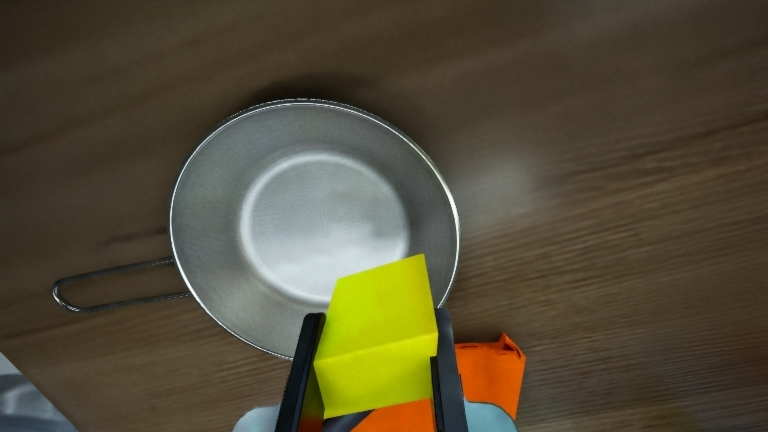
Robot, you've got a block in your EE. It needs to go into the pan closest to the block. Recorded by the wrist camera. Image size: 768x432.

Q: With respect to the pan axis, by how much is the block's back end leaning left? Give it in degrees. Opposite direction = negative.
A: +1
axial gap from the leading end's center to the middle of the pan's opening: 14 mm
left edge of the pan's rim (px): [174, 224]
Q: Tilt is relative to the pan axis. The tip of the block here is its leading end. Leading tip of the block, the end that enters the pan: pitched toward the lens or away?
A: Toward the lens
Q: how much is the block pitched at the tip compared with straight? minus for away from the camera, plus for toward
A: +5°
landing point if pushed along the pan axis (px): [380, 274]
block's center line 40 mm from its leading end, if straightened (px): [378, 372]
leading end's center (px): [380, 292]
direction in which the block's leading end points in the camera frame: [0.03, -0.42, 0.90]
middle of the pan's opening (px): [317, 255]
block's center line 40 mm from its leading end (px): [374, 380]
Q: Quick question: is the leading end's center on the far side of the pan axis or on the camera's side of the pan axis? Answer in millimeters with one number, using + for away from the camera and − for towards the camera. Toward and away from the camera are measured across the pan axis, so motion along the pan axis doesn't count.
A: +3
